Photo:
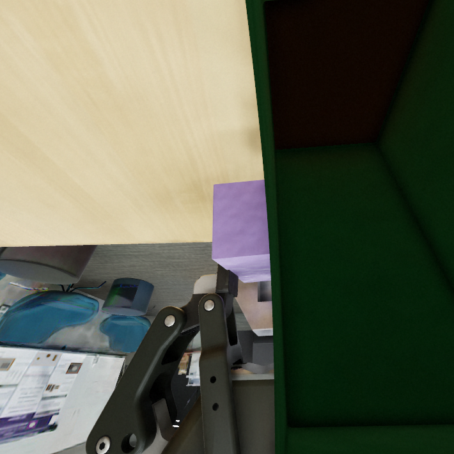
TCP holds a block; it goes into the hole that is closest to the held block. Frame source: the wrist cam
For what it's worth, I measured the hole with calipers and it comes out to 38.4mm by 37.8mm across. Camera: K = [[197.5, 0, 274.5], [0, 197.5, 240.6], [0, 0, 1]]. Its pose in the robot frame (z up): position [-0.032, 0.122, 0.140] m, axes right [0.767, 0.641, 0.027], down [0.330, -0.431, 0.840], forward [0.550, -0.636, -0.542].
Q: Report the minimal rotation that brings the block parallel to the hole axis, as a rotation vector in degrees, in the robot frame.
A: [-10, -9, 2]

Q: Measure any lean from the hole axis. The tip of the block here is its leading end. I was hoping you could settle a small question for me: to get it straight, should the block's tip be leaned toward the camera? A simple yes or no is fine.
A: Yes

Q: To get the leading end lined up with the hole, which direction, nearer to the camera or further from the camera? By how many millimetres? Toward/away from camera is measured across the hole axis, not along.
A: nearer, 15.2 mm

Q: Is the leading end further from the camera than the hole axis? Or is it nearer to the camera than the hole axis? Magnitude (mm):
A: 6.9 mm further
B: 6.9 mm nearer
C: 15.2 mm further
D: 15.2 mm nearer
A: C

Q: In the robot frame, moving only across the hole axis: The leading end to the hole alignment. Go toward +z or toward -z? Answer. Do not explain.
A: +z

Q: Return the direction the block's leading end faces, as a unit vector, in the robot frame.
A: [0.65, -0.72, -0.23]

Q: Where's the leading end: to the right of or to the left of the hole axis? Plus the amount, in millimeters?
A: left, 9.4 mm

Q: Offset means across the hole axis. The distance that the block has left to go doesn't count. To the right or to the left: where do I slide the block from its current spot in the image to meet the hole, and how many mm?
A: To the right, 9.4 mm

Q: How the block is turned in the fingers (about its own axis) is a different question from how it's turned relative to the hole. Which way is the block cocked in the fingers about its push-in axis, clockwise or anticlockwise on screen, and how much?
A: anticlockwise, 3°

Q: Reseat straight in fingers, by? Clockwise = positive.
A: +3°

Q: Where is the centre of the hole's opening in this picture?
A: (281, 276)

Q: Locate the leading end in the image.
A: (265, 257)

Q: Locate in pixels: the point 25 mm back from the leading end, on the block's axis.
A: (262, 248)

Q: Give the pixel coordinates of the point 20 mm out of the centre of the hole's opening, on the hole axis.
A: (279, 265)

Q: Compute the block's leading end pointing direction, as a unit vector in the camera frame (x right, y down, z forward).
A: [0.03, 0.33, 0.94]

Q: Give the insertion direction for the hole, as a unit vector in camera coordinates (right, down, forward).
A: [0.07, 0.54, 0.84]

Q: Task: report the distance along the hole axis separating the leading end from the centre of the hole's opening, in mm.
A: 7.8 mm

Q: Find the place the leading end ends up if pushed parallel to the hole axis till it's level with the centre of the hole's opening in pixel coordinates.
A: (266, 261)

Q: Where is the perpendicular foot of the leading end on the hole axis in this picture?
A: (280, 272)
